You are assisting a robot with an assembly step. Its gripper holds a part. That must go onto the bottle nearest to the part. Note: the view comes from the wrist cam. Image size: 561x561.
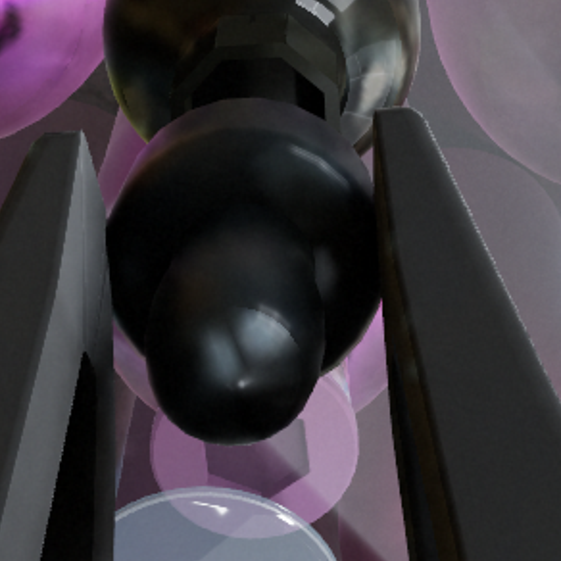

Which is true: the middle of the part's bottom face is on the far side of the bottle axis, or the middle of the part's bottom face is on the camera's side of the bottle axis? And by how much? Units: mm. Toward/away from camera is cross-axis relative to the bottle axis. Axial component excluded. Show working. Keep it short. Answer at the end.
Leading end at (249, 222), bottle at (255, 123)
Gap along the axis ≈ 18.3 mm
Pushed straight on, it lands at (255, 139)
Its miss has a component of 15.7 px away from the camera
Scale that way ≈ 9.74 px/mm
Offset = 15.7 / 9.74 = 1.6 mm
Final answer: far side, 1.6 mm
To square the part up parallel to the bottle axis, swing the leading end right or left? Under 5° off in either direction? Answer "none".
none
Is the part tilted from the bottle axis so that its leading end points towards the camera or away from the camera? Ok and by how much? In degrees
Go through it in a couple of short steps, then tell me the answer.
If it were straight, the part would be seen about 26° from end-on
It's seen about 17° from end-on
Its rear end leans 26 - 17 = 9° towards the camera, so its leading end points away from the camera
Final answer: away, 9°
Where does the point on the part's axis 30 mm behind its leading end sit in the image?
(233, 357)
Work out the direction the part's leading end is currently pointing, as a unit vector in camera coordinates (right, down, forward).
[-0.06, -0.16, 0.99]
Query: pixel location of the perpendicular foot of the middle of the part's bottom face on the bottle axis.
(249, 205)
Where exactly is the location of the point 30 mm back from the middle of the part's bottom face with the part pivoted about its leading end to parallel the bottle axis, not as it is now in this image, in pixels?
(234, 421)
